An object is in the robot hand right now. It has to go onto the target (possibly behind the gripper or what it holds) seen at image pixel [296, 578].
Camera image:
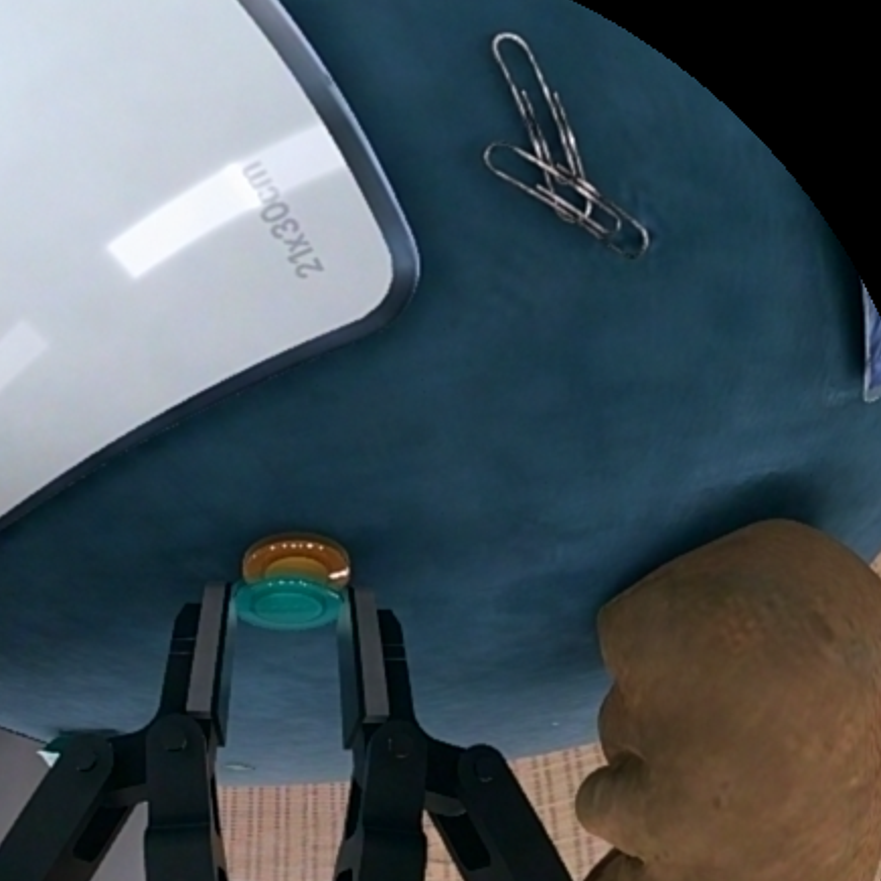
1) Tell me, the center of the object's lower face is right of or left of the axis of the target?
Left

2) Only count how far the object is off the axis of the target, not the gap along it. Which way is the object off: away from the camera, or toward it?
toward

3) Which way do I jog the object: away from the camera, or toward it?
away

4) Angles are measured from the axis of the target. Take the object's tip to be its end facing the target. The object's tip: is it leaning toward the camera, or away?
toward

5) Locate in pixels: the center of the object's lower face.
[288, 590]

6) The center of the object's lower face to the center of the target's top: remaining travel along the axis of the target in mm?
5.2 mm

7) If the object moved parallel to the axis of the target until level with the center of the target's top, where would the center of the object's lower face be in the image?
[288, 574]
